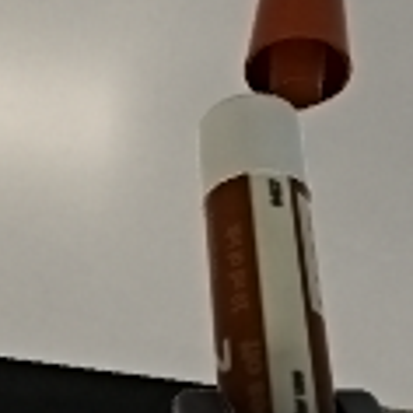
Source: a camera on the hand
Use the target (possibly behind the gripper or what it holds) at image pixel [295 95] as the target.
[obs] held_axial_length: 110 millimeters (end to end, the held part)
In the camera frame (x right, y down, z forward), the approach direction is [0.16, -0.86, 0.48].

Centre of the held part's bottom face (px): (247, 125)
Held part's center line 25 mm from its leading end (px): (259, 245)
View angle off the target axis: 48 degrees
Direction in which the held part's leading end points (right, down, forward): [0.02, -0.87, 0.50]
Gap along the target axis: 10.0 mm
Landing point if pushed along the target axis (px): (251, 82)
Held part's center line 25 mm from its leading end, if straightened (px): (238, 244)

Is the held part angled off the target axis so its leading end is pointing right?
No

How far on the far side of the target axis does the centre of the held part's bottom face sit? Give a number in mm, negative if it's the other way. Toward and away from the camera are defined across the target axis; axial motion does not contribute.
-3.2

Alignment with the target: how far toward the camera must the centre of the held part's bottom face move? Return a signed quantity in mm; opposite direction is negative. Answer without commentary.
-3.2
